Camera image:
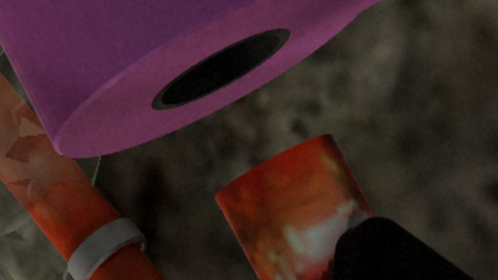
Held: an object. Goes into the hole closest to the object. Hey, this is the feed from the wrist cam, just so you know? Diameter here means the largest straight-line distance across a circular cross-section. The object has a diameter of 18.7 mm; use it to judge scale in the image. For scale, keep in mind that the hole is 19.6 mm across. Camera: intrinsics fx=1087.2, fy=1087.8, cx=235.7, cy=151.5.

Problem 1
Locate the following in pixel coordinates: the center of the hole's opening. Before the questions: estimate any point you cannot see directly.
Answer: (221, 70)

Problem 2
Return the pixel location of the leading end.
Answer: (273, 166)

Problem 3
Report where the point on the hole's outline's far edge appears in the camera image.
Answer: (227, 82)

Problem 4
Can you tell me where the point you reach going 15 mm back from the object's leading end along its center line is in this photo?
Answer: (324, 260)

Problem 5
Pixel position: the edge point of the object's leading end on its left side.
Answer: (215, 198)

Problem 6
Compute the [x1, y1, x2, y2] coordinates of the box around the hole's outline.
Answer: [160, 34, 280, 104]

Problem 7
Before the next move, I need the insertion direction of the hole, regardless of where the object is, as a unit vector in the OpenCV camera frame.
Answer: [-0.47, -0.87, 0.15]

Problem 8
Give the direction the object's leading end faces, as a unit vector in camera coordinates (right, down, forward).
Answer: [-0.47, -0.87, 0.15]

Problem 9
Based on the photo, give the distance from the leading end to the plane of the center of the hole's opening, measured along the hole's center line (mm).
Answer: 16.4 mm

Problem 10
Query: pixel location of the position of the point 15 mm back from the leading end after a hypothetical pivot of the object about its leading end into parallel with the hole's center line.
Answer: (324, 260)

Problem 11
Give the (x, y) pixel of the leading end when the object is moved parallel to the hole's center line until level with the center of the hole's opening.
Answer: (219, 67)

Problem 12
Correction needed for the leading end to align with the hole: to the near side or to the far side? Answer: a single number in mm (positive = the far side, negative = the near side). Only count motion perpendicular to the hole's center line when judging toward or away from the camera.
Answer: +2.5
